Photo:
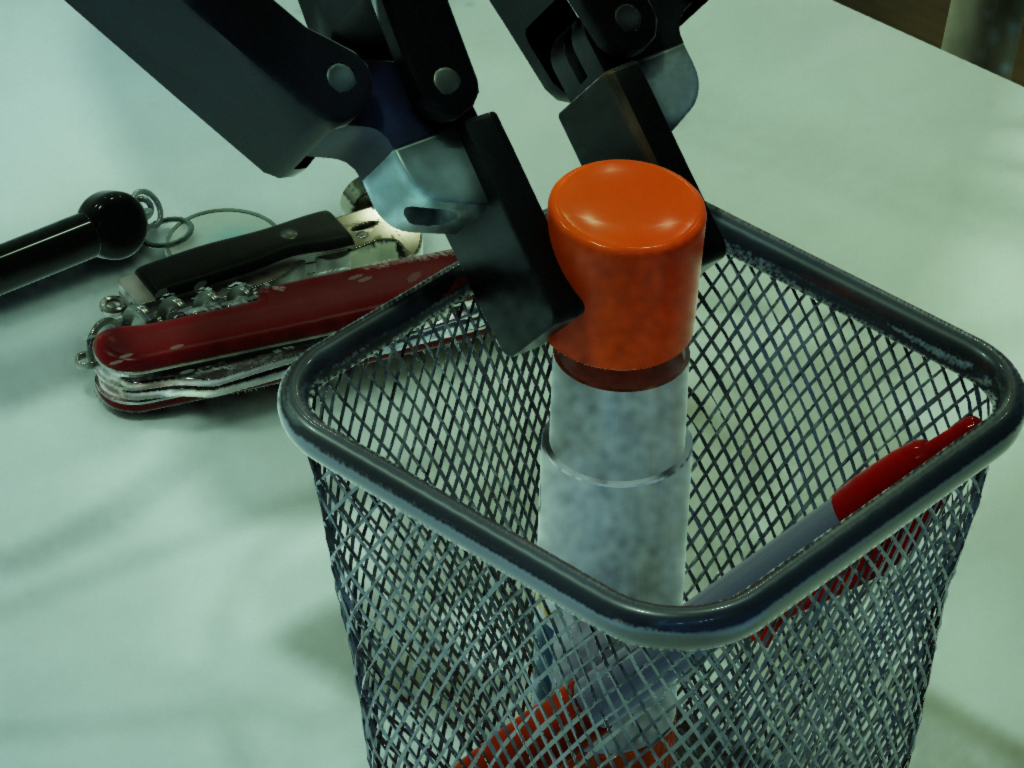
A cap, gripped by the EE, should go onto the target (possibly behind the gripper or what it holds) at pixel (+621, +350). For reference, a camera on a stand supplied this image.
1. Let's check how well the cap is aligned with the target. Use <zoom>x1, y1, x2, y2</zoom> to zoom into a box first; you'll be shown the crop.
<zoom>470, 110, 820, 460</zoom>
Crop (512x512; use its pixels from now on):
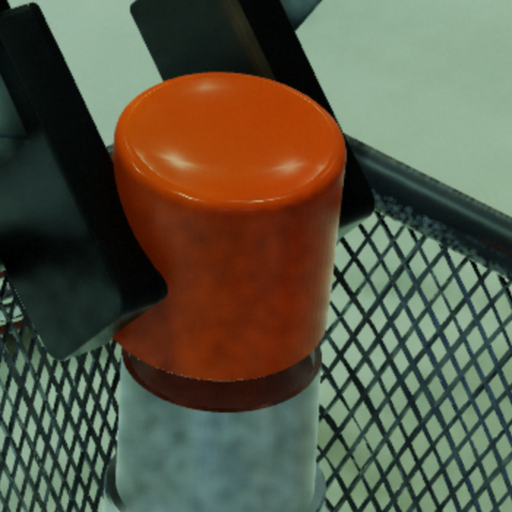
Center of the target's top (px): [221, 352]
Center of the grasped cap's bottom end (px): [212, 309]
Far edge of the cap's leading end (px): [215, 239]
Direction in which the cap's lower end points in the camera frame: [-0.07, 0.78, 0.63]
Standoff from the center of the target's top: 5.4 mm
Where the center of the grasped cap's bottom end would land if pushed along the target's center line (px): [210, 346]
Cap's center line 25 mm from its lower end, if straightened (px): [220, 131]

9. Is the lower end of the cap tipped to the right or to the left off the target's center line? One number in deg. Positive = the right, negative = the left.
-3

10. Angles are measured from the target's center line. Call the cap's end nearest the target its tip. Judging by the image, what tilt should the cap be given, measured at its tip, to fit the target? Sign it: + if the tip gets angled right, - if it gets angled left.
3°

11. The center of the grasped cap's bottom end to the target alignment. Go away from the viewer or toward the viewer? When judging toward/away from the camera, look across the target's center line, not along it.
Toward

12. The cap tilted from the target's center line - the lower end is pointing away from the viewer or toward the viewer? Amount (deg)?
Away, 3°

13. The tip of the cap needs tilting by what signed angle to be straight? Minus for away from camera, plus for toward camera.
+3°
